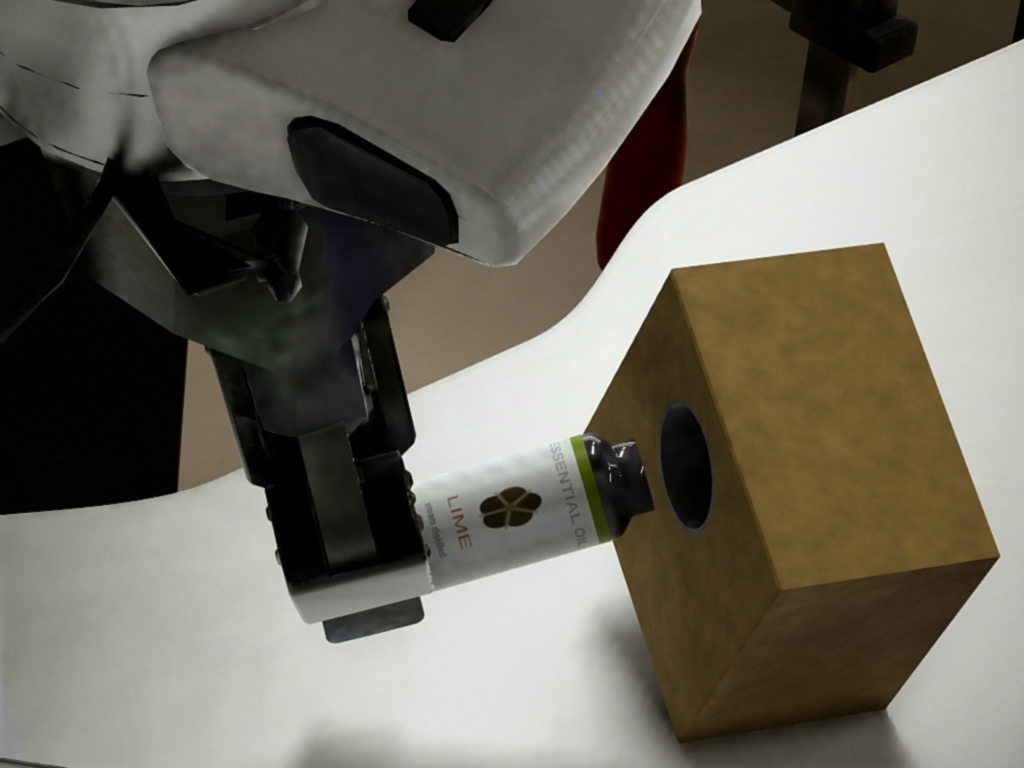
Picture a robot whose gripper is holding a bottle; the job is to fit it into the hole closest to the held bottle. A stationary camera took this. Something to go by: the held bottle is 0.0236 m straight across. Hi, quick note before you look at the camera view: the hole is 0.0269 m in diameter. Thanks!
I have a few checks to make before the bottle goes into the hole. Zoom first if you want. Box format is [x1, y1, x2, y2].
[310, 220, 760, 670]
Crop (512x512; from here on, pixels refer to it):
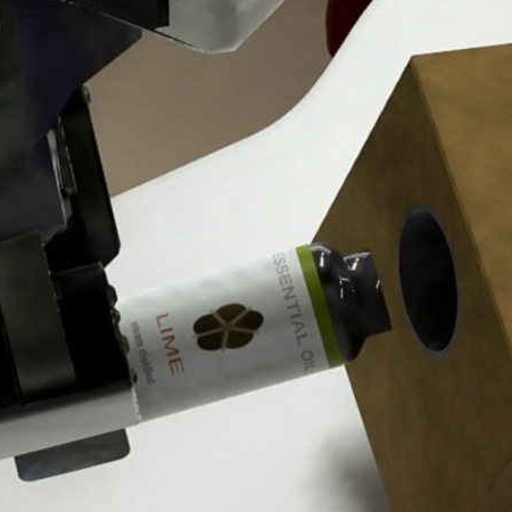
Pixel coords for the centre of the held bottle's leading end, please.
(380, 289)
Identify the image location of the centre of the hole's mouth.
(427, 280)
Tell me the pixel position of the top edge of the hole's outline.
(417, 209)
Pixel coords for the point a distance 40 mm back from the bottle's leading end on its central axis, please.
(174, 347)
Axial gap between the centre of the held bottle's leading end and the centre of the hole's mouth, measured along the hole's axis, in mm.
9 mm
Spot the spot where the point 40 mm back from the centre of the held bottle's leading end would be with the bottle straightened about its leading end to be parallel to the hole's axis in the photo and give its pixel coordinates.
(180, 317)
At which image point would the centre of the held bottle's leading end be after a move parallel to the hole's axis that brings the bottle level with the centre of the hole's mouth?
(426, 282)
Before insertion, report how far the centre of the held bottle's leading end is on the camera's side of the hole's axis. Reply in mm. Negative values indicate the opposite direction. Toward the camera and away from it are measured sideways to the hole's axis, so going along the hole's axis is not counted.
-1
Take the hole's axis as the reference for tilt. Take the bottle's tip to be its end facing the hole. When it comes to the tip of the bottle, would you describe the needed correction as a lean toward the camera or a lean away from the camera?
Away
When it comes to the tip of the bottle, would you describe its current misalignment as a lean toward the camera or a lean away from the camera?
Toward
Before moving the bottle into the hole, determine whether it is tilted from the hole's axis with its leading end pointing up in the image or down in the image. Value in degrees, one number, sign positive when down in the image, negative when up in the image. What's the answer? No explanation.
-7.8
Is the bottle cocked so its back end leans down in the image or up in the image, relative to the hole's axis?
Down
